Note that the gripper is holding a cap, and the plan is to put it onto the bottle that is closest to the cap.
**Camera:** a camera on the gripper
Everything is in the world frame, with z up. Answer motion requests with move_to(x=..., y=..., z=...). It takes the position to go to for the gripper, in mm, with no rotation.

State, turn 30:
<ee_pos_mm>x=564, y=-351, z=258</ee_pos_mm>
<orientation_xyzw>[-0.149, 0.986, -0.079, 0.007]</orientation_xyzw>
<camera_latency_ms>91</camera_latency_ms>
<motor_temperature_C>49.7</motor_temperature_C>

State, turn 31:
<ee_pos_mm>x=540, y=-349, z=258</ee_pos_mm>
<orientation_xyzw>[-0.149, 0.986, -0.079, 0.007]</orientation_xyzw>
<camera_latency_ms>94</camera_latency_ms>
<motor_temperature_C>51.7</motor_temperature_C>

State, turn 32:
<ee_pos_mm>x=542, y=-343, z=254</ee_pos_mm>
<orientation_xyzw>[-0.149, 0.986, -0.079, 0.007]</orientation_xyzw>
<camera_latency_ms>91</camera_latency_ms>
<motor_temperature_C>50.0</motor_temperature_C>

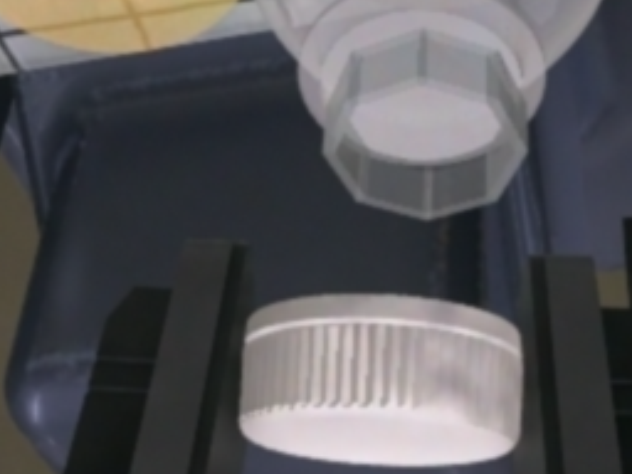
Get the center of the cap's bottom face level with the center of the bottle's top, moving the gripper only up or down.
move_to(x=542, y=-343, z=225)

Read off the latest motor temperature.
50.0 C

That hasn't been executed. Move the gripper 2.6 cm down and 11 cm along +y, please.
move_to(x=542, y=-233, z=228)
